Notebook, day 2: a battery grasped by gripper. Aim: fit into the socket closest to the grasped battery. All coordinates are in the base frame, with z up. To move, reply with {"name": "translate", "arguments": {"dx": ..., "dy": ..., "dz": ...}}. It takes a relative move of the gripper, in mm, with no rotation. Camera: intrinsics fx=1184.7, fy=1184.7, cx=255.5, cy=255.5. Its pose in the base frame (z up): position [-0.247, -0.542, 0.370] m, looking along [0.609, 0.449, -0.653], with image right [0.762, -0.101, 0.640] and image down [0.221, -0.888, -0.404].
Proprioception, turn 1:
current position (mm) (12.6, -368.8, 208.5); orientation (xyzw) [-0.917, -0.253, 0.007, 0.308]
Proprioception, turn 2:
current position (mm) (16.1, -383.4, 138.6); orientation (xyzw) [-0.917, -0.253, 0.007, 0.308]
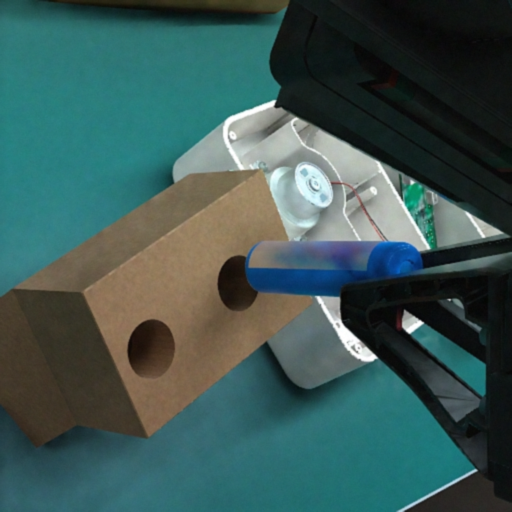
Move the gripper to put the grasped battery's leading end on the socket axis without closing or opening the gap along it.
{"name": "translate", "arguments": {"dx": -1.9, "dy": -6.0, "dz": -2.5}}
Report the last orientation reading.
[-0.917, -0.253, 0.007, 0.308]
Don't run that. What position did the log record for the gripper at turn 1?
(12.6, -368.8, 208.5)
